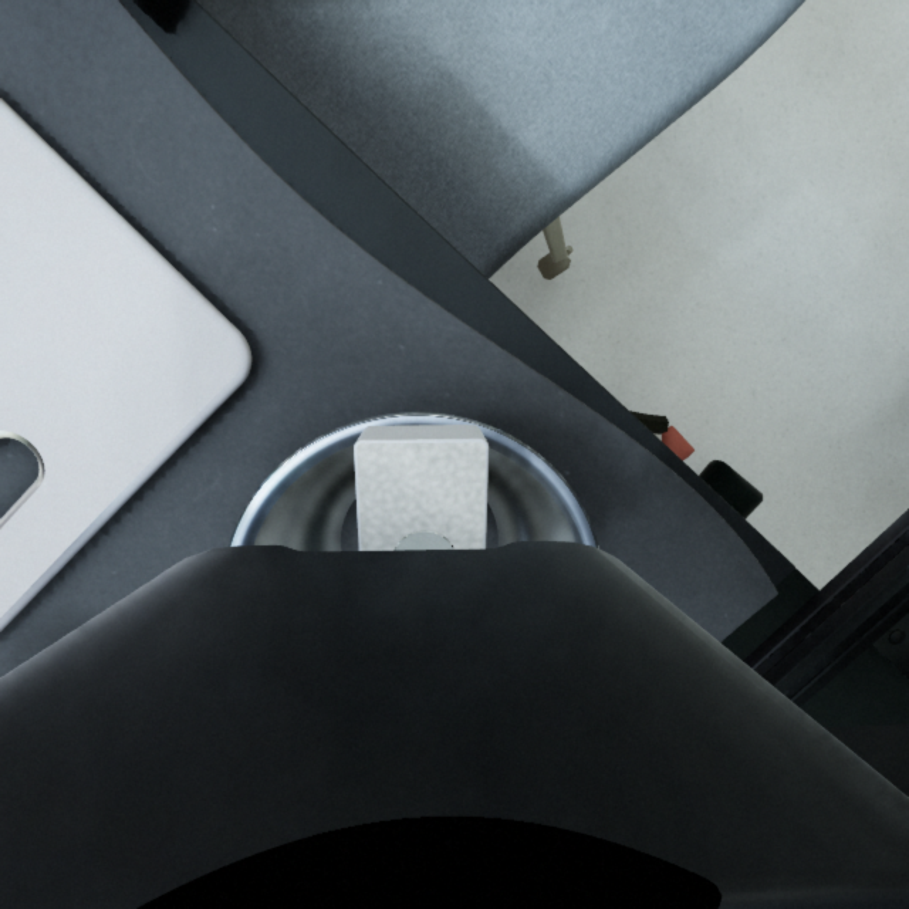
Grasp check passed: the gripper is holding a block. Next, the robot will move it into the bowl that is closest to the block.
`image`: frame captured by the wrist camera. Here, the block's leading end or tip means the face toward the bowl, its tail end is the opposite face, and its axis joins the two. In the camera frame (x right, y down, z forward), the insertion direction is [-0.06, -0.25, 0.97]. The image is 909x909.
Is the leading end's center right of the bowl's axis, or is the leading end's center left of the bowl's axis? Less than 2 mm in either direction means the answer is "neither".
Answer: neither

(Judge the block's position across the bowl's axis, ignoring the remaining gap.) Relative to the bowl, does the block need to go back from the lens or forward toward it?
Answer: Back from the lens, 27 mm.

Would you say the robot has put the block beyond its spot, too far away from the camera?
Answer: No

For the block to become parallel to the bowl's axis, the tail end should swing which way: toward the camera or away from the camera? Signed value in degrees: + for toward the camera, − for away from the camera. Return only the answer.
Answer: 1

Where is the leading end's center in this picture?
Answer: (423, 530)

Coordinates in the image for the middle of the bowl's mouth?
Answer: (418, 600)

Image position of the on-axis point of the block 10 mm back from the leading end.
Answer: (423, 544)

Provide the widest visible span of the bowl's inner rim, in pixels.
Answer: 349 px

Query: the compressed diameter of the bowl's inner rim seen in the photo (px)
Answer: 307 px

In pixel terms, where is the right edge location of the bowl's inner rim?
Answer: (589, 602)

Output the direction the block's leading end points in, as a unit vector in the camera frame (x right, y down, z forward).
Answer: [-0.06, -0.26, 0.97]

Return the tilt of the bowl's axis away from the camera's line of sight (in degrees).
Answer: 31°

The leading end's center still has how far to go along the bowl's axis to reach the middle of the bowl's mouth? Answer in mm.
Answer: 2 mm

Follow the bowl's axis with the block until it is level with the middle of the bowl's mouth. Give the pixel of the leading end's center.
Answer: (423, 528)

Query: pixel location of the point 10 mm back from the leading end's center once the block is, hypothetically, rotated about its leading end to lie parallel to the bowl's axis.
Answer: (422, 543)

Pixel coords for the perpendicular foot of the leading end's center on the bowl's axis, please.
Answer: (418, 603)
